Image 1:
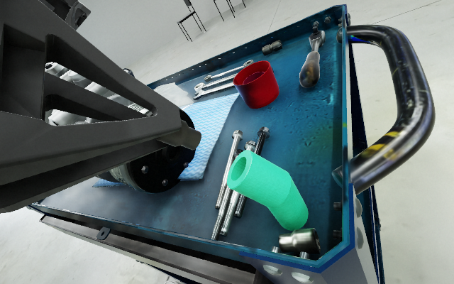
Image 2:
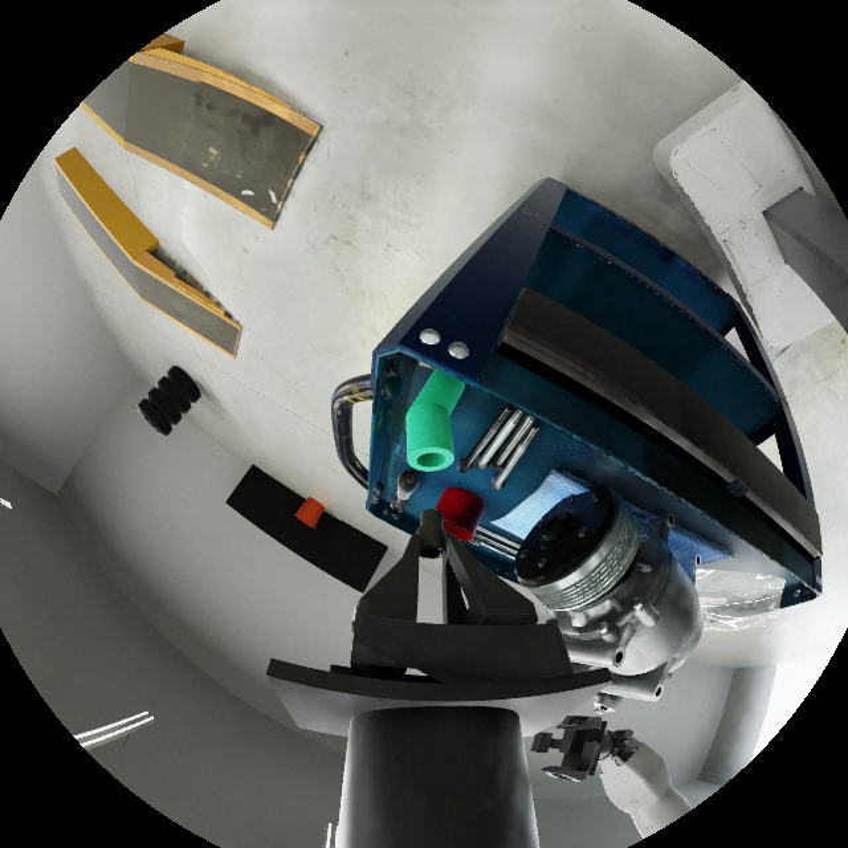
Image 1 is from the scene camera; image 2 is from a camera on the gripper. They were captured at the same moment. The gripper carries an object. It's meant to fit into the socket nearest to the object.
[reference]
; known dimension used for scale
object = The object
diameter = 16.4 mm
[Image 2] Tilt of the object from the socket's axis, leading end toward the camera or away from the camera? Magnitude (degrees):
Away, 12 degrees
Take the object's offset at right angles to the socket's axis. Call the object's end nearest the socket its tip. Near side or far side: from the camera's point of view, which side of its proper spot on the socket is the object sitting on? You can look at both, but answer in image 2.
Far side
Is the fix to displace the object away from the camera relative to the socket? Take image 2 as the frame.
No
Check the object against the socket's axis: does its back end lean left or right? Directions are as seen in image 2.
Left
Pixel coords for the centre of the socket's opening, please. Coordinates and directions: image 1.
[238, 168]
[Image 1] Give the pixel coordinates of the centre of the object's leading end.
[196, 141]
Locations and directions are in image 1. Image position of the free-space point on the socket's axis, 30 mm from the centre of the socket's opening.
[200, 148]
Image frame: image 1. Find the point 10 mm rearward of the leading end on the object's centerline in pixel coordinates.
[182, 135]
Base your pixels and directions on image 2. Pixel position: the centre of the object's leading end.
[432, 513]
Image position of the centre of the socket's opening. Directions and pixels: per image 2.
[431, 460]
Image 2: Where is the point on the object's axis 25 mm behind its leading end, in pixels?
[431, 553]
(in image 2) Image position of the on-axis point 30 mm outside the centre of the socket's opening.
[434, 505]
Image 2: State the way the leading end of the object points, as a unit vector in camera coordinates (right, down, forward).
[0.04, -0.67, 0.74]
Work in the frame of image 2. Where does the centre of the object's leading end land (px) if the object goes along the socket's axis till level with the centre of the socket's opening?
[428, 462]
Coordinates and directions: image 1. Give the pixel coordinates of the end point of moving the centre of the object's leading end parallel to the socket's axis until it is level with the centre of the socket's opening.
[240, 164]
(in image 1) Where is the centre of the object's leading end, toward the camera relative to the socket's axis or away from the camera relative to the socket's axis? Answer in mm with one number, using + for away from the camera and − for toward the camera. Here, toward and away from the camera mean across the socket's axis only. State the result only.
0
